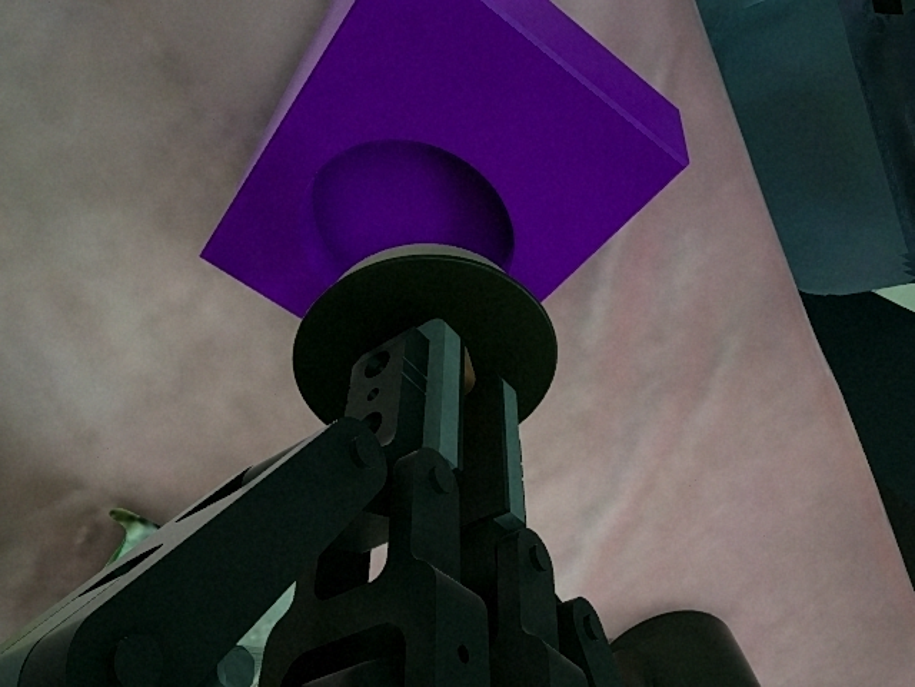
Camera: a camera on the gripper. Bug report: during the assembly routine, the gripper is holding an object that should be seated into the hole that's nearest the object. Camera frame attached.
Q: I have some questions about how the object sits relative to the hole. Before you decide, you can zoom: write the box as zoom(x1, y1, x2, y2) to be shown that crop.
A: zoom(200, 60, 760, 620)
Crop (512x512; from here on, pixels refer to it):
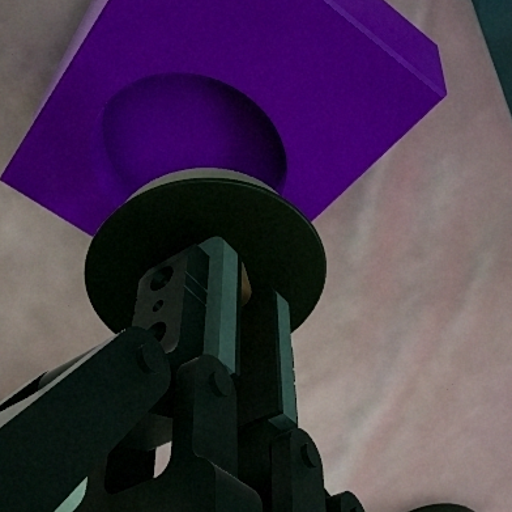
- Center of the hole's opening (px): (187, 165)
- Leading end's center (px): (205, 247)
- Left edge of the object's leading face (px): (110, 230)
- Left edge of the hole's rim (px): (91, 135)
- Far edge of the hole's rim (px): (167, 238)
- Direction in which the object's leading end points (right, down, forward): [-0.07, -0.64, 0.77]
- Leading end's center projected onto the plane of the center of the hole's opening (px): (225, 168)
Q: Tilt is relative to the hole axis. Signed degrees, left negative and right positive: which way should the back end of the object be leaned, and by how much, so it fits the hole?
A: -11°
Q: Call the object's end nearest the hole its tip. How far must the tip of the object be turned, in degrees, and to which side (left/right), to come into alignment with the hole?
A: 11 degrees, right
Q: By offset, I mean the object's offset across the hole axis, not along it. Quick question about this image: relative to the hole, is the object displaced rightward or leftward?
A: It's displaced rightward.
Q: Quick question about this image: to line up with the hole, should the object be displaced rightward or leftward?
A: It should be displaced leftward.
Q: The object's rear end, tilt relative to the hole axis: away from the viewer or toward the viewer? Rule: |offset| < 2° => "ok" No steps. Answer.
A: Toward
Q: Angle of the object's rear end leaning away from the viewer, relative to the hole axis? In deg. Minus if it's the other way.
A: -3
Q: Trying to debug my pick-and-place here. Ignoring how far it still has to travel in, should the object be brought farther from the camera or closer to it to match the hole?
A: Farther
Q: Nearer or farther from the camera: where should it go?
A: farther
